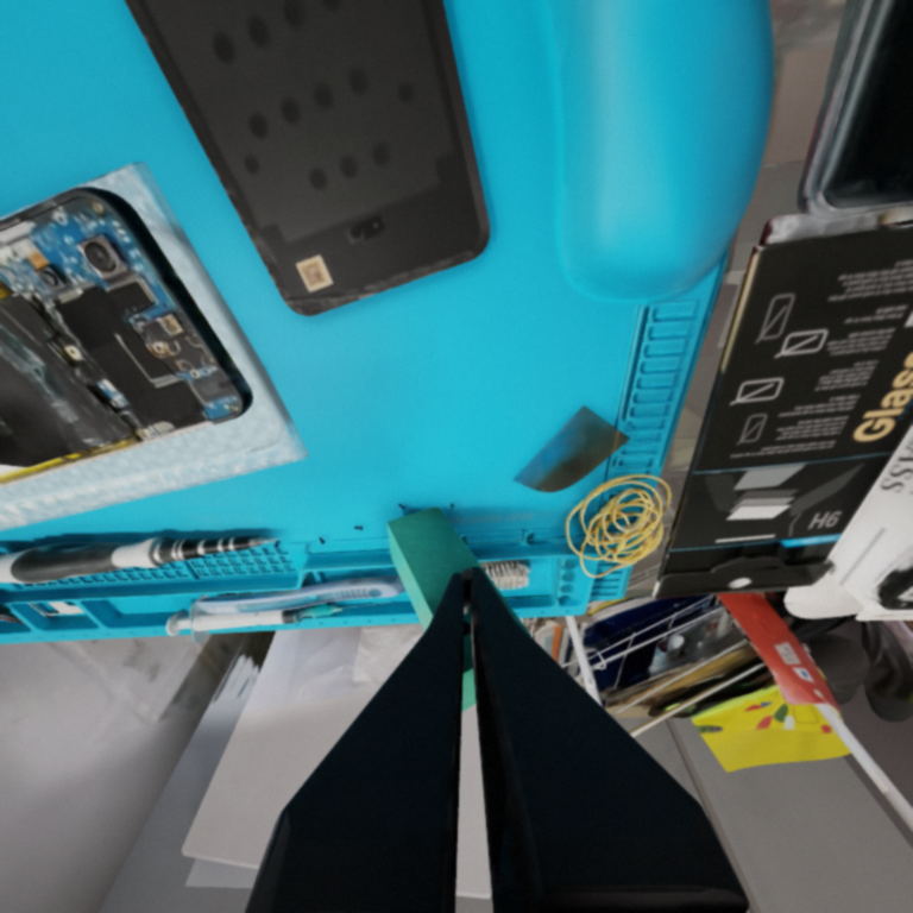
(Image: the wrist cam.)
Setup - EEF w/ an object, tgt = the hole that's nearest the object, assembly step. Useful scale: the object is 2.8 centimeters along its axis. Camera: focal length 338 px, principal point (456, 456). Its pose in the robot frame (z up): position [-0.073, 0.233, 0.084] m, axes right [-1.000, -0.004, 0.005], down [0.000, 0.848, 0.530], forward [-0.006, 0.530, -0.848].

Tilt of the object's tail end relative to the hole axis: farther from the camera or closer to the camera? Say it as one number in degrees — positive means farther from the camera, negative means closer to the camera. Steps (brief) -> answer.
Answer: If it were straight, the object would be seen about 33° from end-on
It's seen about 23° from end-on
Its tail end leans 33 - 23 = 10° closer to the camera, so its leading end points farther from the camera
Answer: -10

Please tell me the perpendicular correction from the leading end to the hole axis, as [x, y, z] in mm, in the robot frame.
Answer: [0.4, 0.0, 2.5]

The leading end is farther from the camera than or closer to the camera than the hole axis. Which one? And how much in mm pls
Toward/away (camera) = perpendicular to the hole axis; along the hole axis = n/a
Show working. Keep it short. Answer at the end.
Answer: Leading end at (465, 613), hole at (464, 628)
Gap along the axis ≈ 5.1 mm
Pushed straight in, it lands at (465, 621)
Its miss has a component of 6.8 px farther from the camera
Scale that way ≈ 2.64 px/mm
Offset = 6.8 / 2.64 = 2.6 mm
Answer: 2.6 mm farther

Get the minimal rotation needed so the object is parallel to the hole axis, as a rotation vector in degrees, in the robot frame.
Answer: [10, 0, 0]

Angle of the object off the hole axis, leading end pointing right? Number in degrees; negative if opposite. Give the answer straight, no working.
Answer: -1

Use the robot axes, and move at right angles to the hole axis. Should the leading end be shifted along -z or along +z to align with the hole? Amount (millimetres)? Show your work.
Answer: Move right ≈ -0.2 mm, along [-1.00, 0.00, 0.05]
Move farther from the camera ≈ -2.6 mm, along [-0.05, 0.00, -1.00]
z: -0.2 × 0.05 + -2.6 × -1.0 = 2.6 mm
Answer: 2.6 mm +z

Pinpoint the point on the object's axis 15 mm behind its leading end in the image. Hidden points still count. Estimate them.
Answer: (466, 593)

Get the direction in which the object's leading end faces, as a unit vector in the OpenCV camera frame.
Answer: [-0.01, 0.74, 0.67]
